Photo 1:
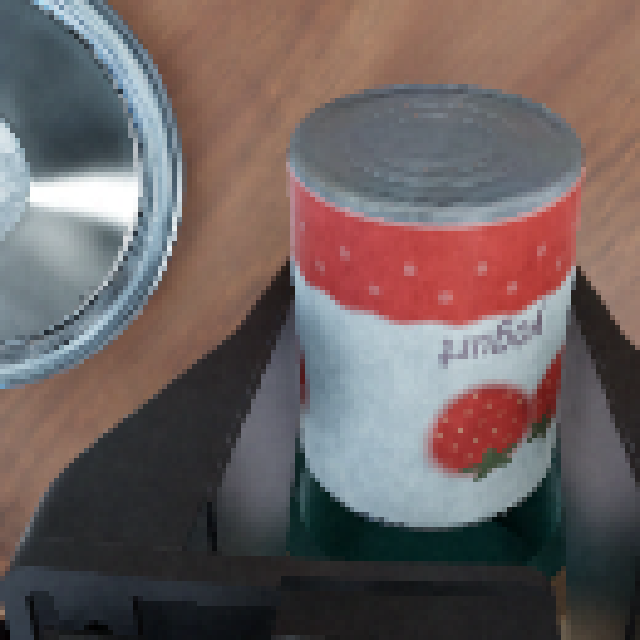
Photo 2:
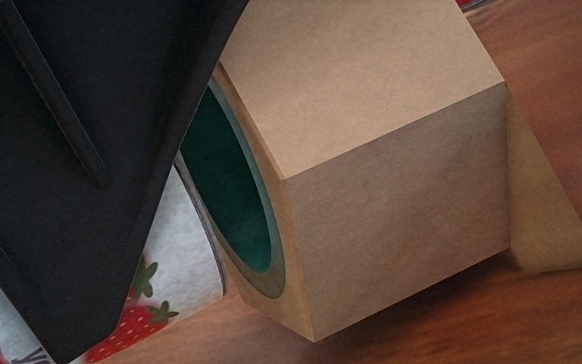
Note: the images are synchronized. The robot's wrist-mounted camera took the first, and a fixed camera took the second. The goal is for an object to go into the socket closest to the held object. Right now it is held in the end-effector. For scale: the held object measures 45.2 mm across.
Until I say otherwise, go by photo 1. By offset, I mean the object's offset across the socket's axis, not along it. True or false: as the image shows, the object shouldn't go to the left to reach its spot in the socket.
True
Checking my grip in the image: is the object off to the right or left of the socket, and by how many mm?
Left, 1 mm
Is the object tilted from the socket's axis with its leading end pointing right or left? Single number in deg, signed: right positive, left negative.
-1
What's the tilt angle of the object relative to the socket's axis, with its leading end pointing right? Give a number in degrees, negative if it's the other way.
-1
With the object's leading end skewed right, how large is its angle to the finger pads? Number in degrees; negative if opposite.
0
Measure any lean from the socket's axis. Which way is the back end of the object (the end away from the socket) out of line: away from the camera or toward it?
Away from the camera
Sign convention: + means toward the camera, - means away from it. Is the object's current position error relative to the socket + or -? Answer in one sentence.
The error is -.
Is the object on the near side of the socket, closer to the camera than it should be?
No
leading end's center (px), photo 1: (428, 442)
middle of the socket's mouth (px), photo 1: (431, 489)
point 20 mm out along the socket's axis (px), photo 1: (431, 411)
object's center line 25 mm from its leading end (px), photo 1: (431, 332)
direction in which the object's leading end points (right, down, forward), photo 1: [-0.01, 0.89, 0.45]
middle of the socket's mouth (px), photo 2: (212, 160)
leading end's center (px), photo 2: (175, 193)
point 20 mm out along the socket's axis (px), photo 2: (120, 201)
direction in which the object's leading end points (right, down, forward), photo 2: [0.87, -0.43, 0.23]
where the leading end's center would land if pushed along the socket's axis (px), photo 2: (217, 174)
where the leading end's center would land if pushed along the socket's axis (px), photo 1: (427, 477)
